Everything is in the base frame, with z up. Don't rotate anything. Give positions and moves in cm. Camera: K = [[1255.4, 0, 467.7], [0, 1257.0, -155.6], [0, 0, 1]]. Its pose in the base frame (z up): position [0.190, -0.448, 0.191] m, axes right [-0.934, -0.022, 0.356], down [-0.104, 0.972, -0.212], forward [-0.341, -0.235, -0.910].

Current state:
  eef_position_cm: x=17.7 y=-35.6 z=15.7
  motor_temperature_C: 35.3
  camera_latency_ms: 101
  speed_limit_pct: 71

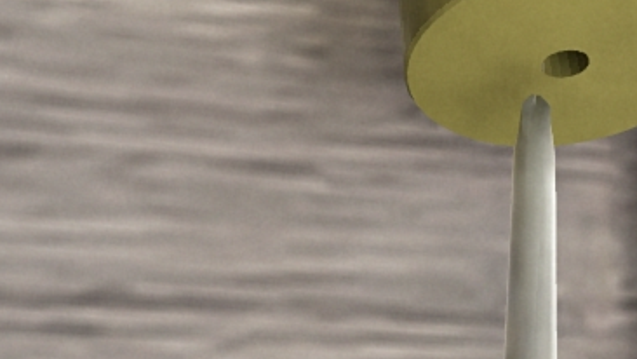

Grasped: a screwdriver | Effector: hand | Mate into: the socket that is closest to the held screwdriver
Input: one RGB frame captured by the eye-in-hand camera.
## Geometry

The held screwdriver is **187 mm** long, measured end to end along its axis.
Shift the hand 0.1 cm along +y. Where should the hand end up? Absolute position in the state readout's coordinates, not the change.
x=17.7 y=-35.5 z=15.7
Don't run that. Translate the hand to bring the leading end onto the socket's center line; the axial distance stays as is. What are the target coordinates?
x=17.4 y=-35.7 z=16.0
